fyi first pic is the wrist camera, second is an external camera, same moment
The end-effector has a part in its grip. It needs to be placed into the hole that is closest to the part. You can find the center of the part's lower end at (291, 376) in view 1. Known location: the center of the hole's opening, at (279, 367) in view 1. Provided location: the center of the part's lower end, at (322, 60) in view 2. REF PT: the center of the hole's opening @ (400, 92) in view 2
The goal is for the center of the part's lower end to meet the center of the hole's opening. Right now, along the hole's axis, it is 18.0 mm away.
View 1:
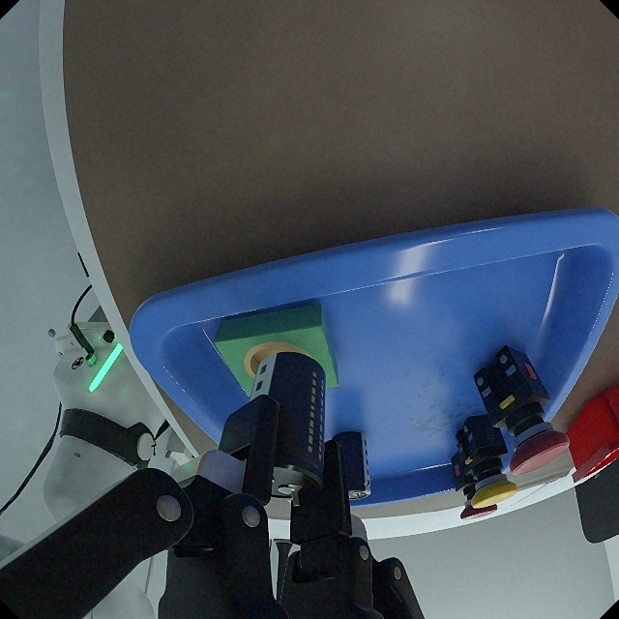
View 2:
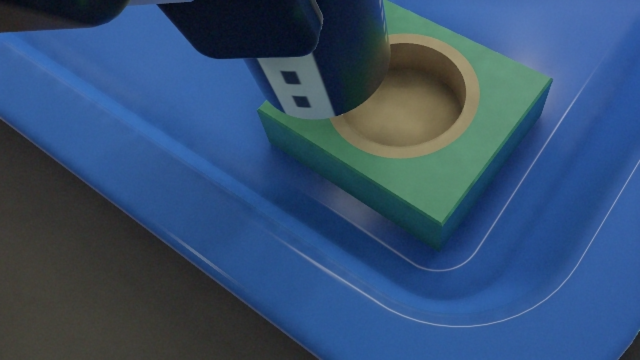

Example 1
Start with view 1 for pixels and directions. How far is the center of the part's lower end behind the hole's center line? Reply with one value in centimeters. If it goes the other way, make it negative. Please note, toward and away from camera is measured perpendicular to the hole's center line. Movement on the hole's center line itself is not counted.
-1.64
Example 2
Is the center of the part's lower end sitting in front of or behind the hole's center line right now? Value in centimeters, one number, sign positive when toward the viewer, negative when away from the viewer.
+1.64
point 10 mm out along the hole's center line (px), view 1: (277, 382)
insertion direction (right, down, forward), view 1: [0.02, -0.62, 0.78]
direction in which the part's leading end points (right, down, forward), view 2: [0.20, 0.38, 0.90]
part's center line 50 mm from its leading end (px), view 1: (276, 480)
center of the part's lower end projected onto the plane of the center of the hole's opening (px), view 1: (293, 347)
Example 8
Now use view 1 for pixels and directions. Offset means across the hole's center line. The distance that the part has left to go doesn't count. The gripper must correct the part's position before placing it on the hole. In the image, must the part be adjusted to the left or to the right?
To the left
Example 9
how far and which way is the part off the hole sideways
6.1 mm right
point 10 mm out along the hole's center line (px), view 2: (400, 66)
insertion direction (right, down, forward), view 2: [0.14, 0.47, 0.87]
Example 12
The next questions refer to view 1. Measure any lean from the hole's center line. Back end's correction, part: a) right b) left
a
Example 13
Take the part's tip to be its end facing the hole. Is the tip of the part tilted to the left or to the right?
The tip is tilted to the right.
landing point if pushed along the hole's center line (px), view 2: (332, 107)
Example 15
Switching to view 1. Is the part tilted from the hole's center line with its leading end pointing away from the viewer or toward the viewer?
away
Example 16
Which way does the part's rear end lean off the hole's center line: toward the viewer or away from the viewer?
toward
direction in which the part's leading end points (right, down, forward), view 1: [0.06, -0.53, 0.85]
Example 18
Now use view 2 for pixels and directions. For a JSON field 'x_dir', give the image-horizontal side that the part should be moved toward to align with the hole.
right
